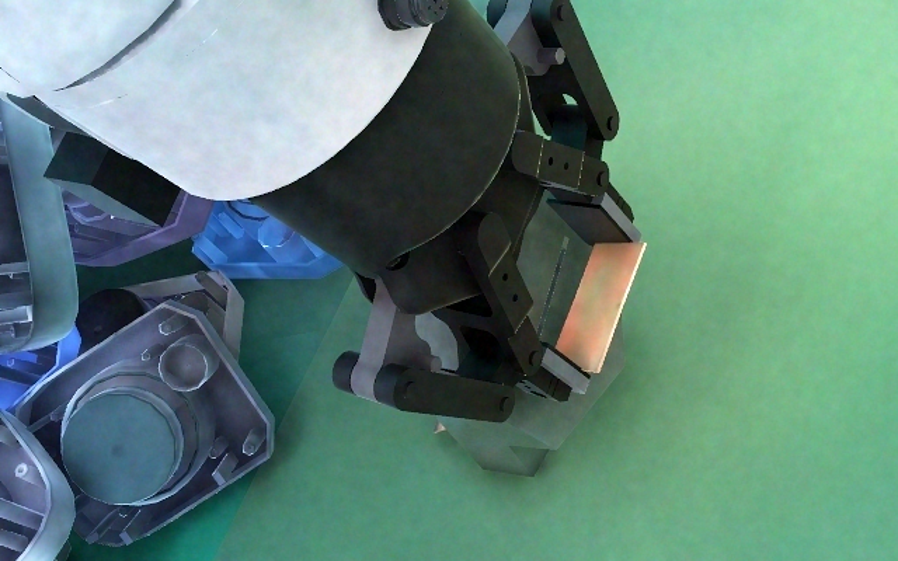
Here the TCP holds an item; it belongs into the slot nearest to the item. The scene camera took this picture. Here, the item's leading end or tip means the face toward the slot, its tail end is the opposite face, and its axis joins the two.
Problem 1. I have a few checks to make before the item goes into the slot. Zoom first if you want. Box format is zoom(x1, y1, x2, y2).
zoom(470, 210, 680, 420)
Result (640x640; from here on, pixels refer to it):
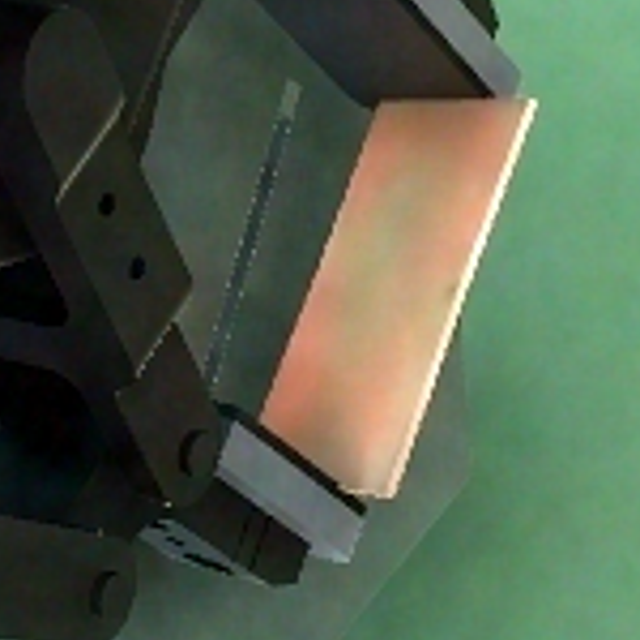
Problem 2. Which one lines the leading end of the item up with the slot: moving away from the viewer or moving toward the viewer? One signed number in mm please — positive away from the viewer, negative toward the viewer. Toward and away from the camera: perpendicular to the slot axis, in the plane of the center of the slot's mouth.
-3.8
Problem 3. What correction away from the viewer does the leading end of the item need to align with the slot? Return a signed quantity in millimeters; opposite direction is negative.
-3.8
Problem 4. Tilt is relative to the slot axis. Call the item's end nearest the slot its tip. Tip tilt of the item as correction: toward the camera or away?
As correction, the tip should be tilted 7° toward the camera.
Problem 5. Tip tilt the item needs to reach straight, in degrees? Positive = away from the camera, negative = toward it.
-7°
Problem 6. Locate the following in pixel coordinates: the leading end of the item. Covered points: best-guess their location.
[312, 283]
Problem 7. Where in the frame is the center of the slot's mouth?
[231, 301]
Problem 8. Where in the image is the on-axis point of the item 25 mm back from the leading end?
[460, 286]
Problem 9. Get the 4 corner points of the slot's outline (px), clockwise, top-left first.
[280, 110], [291, 118], [179, 502], [167, 494]
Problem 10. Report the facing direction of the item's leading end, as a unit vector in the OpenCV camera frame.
[-0.58, 0.00, 0.82]
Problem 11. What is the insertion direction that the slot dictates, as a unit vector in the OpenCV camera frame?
[-0.67, 0.06, 0.74]
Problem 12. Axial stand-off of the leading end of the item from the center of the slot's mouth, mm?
10.1 mm
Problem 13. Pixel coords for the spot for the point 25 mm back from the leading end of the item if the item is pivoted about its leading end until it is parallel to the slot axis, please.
[477, 274]
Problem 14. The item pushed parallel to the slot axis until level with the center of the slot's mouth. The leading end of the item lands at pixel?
[251, 286]
